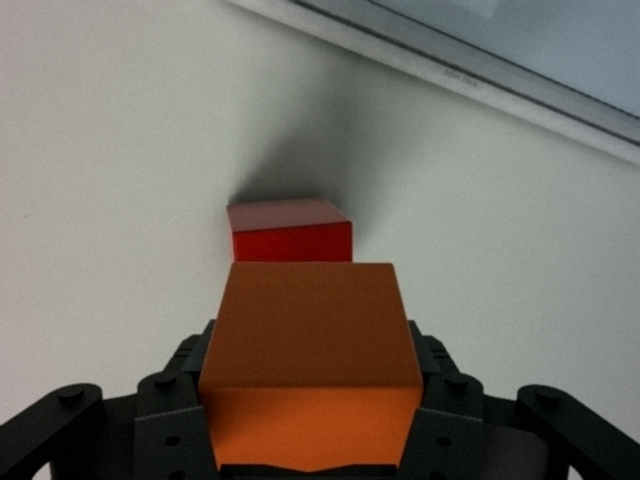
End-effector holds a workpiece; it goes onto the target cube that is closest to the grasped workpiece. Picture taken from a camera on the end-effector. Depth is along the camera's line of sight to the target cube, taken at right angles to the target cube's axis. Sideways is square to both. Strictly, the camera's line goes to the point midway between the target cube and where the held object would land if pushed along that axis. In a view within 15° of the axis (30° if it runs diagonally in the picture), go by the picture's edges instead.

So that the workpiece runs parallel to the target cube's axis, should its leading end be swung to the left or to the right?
Left

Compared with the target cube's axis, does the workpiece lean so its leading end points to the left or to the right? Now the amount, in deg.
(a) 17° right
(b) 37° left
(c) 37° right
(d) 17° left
a

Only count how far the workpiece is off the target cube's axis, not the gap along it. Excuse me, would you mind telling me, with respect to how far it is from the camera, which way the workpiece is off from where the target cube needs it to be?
Too near the camera

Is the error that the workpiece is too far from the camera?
No

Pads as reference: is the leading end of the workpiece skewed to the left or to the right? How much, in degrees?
0°

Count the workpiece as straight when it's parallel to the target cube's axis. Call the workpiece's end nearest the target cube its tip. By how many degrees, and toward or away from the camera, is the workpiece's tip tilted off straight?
8 degrees, toward the camera.

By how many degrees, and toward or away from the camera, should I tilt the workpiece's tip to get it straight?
8 degrees, away from the camera.

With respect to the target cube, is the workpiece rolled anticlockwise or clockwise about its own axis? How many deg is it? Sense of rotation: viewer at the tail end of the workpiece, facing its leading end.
0°

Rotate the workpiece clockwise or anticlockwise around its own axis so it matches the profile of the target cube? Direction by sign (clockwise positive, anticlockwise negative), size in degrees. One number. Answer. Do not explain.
0

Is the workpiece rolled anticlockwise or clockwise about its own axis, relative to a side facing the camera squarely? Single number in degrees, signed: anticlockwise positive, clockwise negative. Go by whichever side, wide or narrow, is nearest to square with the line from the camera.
0

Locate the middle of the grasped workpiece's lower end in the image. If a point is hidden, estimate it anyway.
[312, 322]

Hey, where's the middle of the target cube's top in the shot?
[296, 283]

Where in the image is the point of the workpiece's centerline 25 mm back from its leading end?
[311, 379]

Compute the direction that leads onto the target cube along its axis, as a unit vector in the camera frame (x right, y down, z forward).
[-0.23, -0.29, 0.93]

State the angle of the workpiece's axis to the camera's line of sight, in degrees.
41

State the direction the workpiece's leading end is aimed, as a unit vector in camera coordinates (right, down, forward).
[-0.01, -0.51, 0.86]

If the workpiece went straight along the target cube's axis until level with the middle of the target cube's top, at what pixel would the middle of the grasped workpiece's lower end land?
[290, 276]
